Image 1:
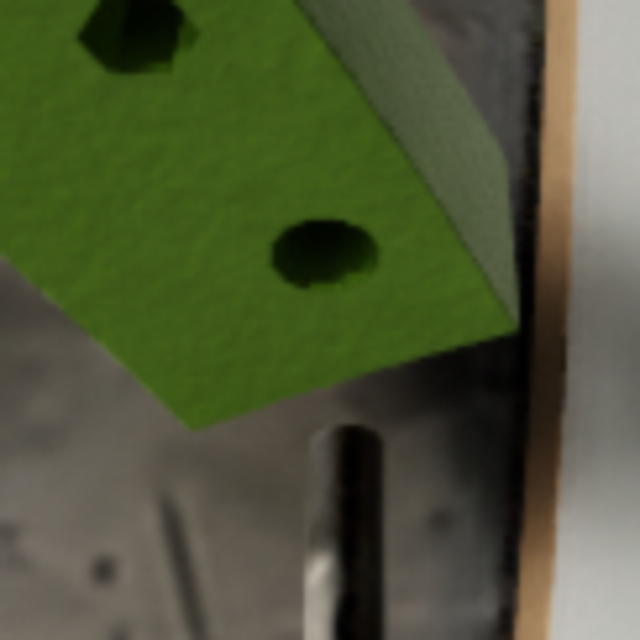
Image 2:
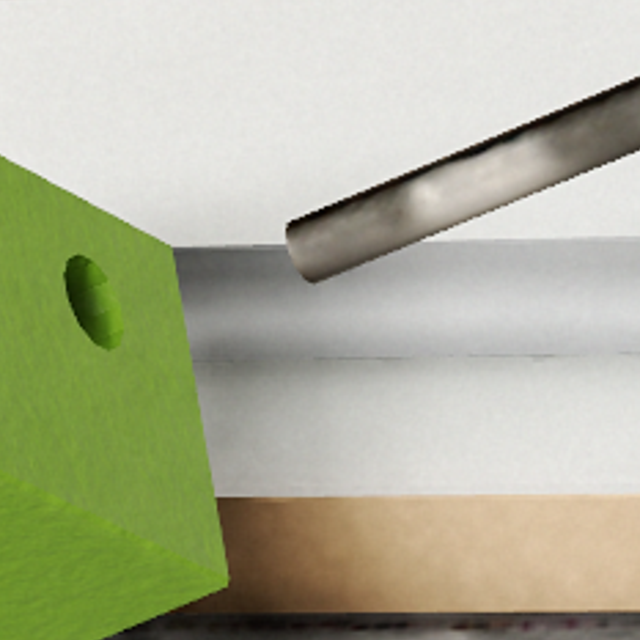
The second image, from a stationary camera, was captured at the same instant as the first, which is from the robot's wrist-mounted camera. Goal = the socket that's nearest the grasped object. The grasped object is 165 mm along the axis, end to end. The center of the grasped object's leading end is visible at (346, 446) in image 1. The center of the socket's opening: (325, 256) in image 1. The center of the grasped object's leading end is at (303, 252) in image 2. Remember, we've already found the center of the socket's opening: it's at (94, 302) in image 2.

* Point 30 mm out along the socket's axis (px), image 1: (316, 475)
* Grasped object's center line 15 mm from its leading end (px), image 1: (345, 574)
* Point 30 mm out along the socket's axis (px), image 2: (340, 192)
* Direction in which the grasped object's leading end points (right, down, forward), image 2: [-0.81, 0.37, 0.45]
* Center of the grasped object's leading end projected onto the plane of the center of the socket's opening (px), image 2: (132, 328)
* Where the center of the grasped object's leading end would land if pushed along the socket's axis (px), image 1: (350, 300)

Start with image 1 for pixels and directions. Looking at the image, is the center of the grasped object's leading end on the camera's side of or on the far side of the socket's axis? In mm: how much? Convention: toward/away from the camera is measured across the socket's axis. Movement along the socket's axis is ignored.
6 mm to the far side

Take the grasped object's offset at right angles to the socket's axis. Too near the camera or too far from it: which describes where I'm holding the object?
Too far from it.

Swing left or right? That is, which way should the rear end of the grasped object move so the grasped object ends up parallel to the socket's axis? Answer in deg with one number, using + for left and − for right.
0

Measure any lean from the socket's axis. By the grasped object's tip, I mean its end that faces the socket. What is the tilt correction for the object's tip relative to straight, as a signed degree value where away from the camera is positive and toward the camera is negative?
+2°

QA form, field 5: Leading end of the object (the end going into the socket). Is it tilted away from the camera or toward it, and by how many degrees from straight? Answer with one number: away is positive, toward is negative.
-2°

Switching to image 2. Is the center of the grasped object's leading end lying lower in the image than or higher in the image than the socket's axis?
Lower

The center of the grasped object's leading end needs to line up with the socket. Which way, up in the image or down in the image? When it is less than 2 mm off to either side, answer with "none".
Up
